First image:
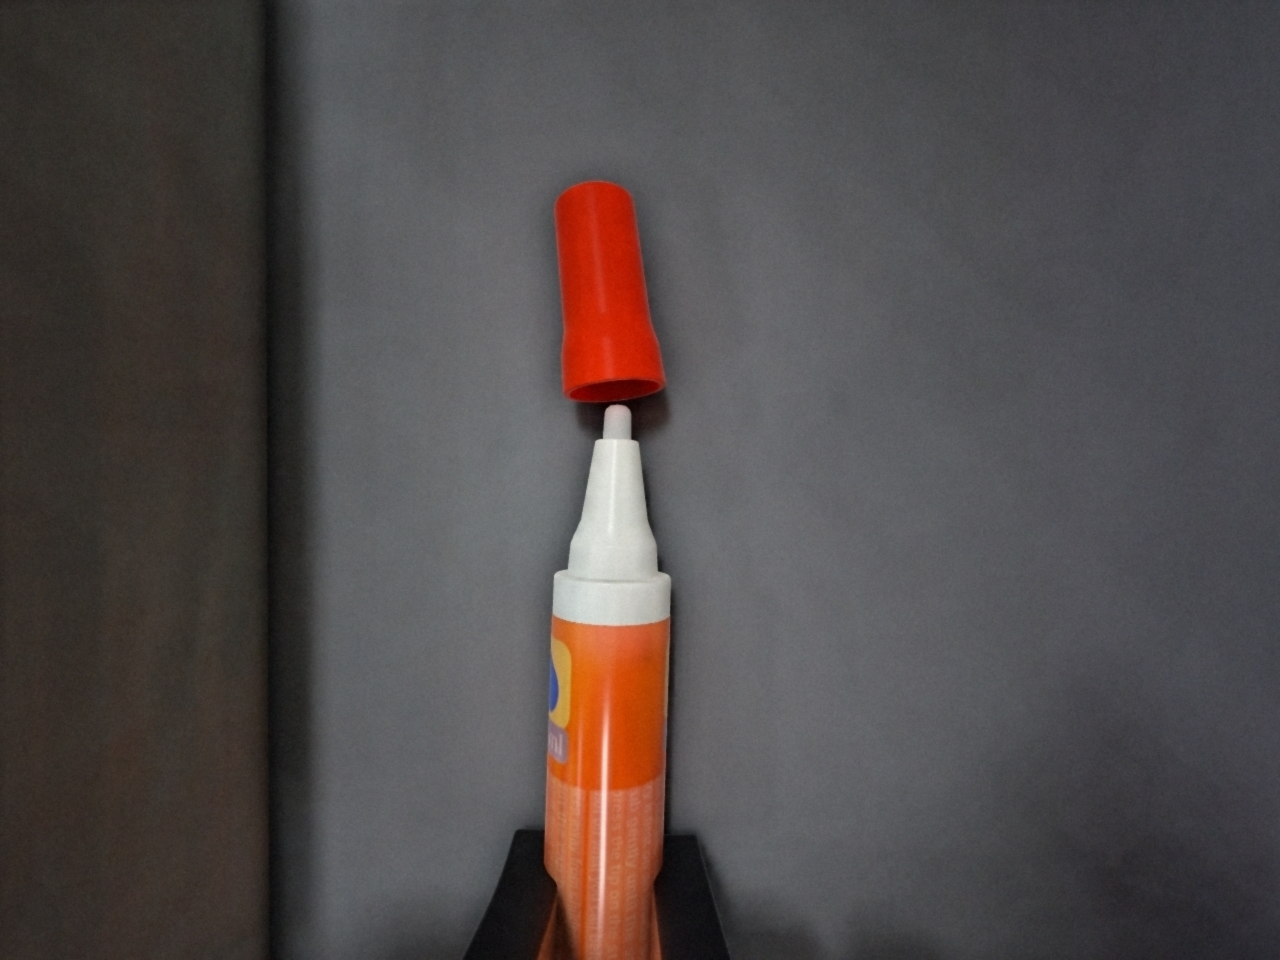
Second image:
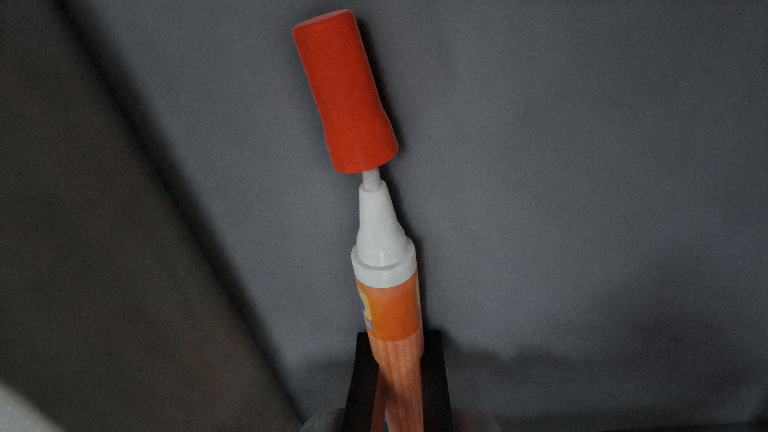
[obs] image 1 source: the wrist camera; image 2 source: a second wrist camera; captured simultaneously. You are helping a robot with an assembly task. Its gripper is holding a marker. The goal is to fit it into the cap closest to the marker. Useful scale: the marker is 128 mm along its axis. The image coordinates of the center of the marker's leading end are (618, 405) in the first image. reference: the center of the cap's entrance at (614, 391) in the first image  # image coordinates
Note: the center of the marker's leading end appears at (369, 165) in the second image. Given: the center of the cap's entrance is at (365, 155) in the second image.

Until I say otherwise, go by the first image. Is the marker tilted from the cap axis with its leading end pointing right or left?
right
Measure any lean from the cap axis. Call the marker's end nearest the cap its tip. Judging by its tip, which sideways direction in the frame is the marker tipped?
Right
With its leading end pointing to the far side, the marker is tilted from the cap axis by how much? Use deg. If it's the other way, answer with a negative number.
+0.5
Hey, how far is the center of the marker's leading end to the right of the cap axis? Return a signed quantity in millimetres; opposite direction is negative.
+0.2
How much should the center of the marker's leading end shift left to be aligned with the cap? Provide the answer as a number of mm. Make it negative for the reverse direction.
+0.2
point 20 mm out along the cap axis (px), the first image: (630, 532)
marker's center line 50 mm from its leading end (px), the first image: (606, 772)
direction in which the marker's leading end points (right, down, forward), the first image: [0.03, -1.00, 0.05]
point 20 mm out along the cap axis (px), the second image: (389, 229)
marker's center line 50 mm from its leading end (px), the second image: (393, 322)
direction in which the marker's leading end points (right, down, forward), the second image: [-0.12, -0.83, -0.55]
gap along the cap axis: 2.2 mm
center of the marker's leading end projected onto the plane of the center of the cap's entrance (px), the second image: (366, 156)
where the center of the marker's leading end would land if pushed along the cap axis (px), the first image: (616, 390)
